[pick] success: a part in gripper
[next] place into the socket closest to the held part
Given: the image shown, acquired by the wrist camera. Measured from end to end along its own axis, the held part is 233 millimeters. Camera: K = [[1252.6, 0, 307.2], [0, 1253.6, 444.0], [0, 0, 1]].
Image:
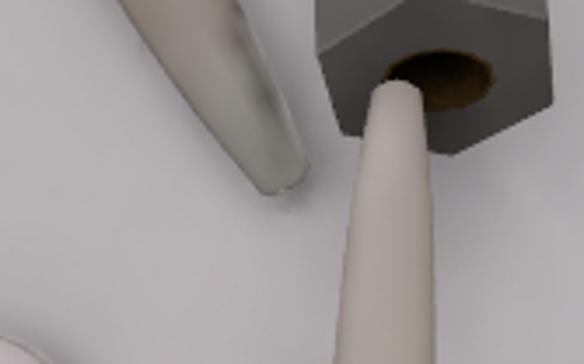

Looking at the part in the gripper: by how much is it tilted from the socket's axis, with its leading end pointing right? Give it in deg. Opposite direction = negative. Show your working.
Leading end at [397, 87]
30 mm back along its center line: [389, 266]
If it were straight, that would be at [403, 258]
The difference has a component of 14.8 px left
At about 7.03 px/mm, that's 14.8 / 7.03 = 2.1 mm
Its rear end leans asin(2.1 / 30) = 4° that way, so its leading end points right
So: 4
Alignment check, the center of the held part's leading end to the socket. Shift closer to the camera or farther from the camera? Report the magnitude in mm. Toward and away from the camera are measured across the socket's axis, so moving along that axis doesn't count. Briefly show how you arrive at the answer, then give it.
Leading end at [397, 87], socket at [438, 81]
Gap along the axis ≈ 1.2 mm
Pushed straight in, it lands at [396, 81]
Its miss has a component of 3.2 px closer to the camera
Scale that way ≈ 4.36 px/mm
Offset = 3.2 / 4.36 = 0.7 mm
So: 0.7 mm farther
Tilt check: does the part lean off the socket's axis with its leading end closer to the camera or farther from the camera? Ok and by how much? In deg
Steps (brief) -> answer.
Leading end at [397, 87]
30 mm back along its center line: [389, 266]
If it were straight, that would be at [403, 258]
The difference has a component of 8.2 px farther from the camera
At about 3.72 px/mm, that's 8.2 / 3.72 = 2.2 mm
Its rear end leans asin(2.2 / 30) = 4° that way, so its leading end points closer to the camera
So: 4° closer
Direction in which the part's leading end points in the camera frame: [0.06, -0.95, 0.32]
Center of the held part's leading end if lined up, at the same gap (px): [438, 87]
